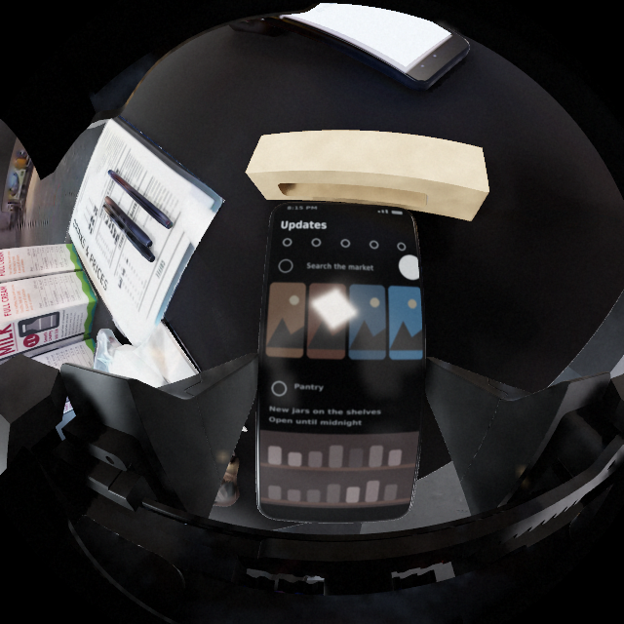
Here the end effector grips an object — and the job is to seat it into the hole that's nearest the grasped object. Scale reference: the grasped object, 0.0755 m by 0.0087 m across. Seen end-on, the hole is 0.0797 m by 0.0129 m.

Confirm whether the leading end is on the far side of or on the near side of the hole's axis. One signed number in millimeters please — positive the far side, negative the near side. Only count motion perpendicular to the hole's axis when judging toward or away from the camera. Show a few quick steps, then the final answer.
Leading end at (343, 205), hole at (350, 192)
Gap along the axis ≈ 6.2 mm
Pushed straight in, it lands at (345, 196)
Its miss has a component of 5.0 px to the far side
Scale that way ≈ 1.03 px/mm
Offset = 5.0 / 1.03 = 4.9 mm
So: 4.9

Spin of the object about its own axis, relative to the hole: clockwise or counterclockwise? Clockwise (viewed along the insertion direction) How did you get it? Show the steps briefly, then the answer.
Across its leading end, its midline runs from (280, 205) to (404, 210)
Matched to the hole, that would run from (283, 212) to (407, 202)
So it's rolled about 12° clockwise
So: clockwise

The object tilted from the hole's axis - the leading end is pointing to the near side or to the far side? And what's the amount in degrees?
far side, 4°

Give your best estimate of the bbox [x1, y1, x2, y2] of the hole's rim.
[275, 183, 429, 208]

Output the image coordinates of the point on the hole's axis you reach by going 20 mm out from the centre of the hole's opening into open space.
(344, 224)

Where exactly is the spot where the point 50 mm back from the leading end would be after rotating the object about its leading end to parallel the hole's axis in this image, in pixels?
(325, 297)
